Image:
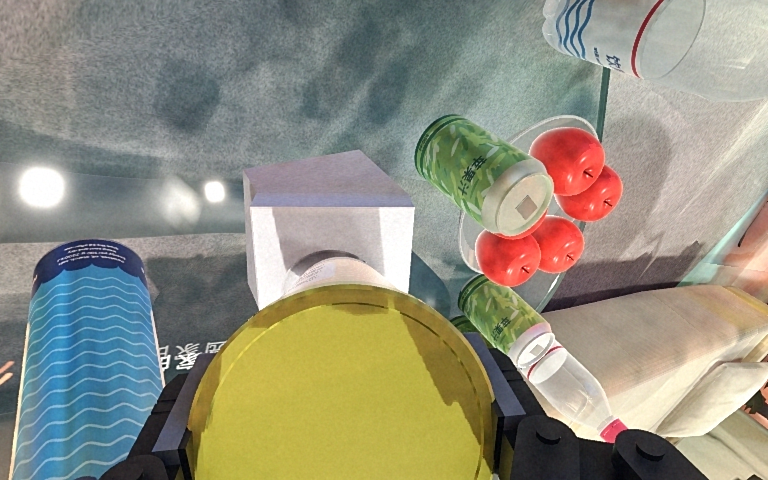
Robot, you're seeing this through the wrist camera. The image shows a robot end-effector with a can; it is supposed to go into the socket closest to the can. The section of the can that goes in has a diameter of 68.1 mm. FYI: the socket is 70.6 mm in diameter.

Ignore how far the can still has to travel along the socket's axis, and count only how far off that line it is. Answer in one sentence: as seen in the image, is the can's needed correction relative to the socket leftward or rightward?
Its needed correction is leftward.
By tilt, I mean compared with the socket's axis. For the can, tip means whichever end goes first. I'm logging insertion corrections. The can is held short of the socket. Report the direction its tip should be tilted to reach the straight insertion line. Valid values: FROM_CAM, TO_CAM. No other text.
TO_CAM
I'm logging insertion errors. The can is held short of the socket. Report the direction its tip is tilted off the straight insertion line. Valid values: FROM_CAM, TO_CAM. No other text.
FROM_CAM
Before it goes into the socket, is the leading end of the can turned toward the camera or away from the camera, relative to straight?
away
